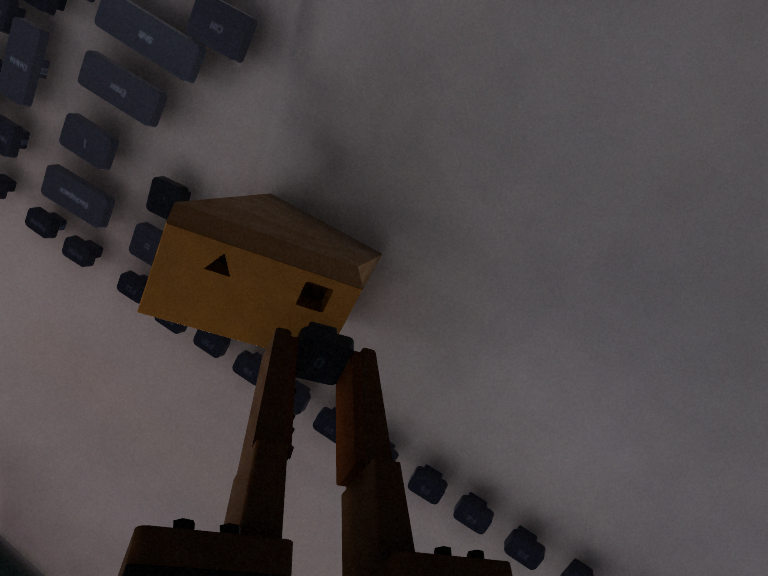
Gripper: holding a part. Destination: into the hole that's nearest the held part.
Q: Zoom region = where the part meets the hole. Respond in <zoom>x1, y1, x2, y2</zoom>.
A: <zoom>240, 270, 380, 410</zoom>
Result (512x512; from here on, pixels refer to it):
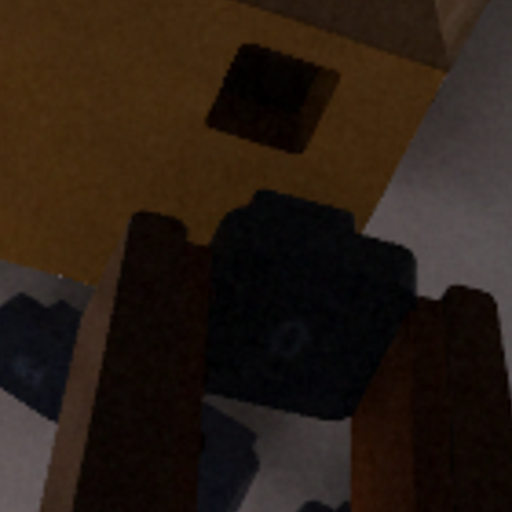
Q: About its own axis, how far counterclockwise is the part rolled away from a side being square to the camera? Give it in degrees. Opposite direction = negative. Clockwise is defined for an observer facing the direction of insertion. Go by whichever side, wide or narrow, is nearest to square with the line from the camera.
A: -24.9
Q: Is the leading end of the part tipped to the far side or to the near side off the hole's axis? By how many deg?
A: 4.0° to the near side
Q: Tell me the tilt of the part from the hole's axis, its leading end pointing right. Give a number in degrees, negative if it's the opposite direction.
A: 0.5
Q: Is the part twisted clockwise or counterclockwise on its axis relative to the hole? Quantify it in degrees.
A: 1.2° counterclockwise
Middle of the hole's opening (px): (272, 99)
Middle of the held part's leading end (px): (287, 239)
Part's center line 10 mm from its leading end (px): (293, 323)
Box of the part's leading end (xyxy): [218, 186, 357, 290]
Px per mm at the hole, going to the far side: 9.5
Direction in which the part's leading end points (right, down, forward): [-0.14, -0.58, 0.80]
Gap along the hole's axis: 20.3 mm
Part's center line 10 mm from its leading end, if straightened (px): (294, 316)
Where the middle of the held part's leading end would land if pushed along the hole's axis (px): (276, 104)
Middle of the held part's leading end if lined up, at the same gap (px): (284, 234)
